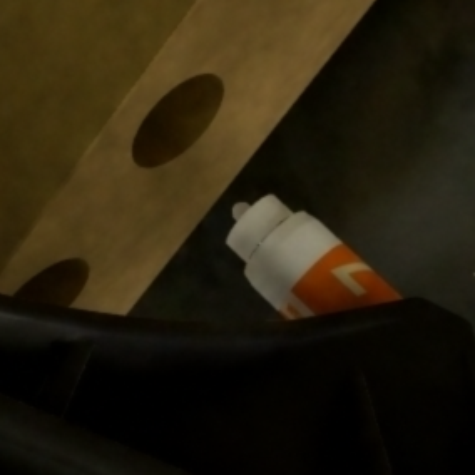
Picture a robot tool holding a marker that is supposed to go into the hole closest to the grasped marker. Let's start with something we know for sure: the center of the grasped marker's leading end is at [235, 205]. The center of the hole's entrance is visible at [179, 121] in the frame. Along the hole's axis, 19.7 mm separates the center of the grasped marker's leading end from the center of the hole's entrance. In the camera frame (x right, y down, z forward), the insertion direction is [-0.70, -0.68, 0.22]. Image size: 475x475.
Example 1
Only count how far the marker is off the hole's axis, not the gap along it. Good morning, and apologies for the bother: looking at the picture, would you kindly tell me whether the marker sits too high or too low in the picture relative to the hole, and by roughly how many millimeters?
Too low, by 4 mm

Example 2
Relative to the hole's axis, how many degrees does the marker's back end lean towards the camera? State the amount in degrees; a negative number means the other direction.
-4

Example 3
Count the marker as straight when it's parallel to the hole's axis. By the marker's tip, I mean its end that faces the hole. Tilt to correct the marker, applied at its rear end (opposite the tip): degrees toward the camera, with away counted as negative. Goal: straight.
4°

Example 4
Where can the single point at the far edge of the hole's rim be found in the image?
[197, 140]

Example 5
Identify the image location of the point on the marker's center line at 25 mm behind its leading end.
[332, 297]

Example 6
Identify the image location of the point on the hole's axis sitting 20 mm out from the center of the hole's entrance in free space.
[251, 190]

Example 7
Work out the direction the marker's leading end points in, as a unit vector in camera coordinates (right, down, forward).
[-0.72, -0.68, 0.15]

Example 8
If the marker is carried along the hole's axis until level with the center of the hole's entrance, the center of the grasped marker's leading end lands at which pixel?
[164, 136]

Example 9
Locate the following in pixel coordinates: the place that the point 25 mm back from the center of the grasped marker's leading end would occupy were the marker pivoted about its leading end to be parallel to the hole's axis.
[329, 297]

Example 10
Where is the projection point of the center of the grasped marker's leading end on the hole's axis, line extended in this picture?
[249, 189]
